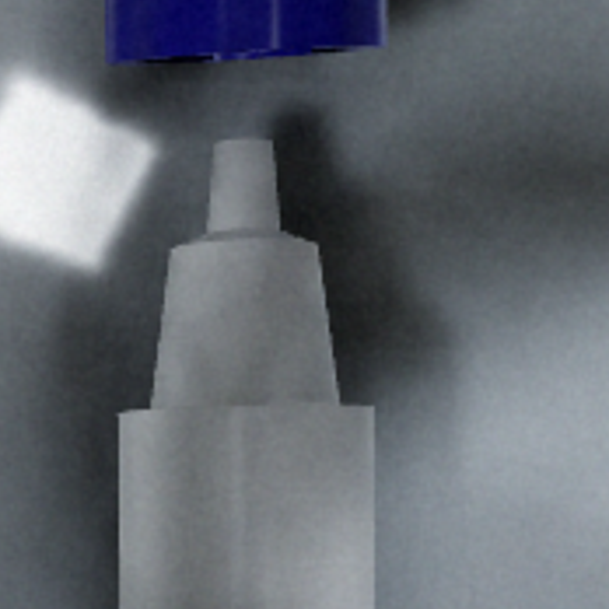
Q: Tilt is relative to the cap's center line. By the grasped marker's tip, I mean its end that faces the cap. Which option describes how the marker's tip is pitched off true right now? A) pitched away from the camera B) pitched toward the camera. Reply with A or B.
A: A

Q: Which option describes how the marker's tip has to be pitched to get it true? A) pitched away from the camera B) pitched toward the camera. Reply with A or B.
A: B
